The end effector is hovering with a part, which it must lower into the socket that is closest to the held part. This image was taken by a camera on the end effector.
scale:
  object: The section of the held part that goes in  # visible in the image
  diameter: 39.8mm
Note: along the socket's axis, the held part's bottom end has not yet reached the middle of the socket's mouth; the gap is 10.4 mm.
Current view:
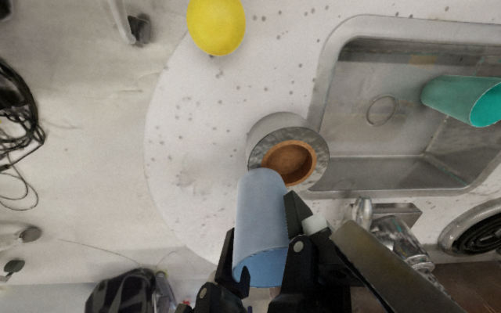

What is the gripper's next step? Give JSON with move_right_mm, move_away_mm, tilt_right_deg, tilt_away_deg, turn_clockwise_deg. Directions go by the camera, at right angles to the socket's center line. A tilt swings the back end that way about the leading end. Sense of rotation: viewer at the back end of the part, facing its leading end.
{"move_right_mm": 28.0, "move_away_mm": -2.6, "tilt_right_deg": 1, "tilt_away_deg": -5, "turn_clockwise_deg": 0}
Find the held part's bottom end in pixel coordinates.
[259, 184]
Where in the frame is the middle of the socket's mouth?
[288, 165]
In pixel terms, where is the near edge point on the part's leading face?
[253, 168]
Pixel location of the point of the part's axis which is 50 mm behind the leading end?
[270, 242]
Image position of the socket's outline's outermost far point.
[293, 182]
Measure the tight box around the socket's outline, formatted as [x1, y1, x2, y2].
[265, 144, 312, 183]
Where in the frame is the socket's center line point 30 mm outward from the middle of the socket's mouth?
[299, 188]
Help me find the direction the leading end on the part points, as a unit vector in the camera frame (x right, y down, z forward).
[-0.09, -0.59, 0.80]
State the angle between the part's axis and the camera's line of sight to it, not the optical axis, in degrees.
46°
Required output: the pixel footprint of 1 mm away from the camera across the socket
0.9
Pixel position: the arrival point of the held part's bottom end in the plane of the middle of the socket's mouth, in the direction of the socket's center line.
[258, 176]
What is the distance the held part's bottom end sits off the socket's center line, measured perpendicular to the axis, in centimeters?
2.82 cm
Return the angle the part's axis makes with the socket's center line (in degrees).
5°
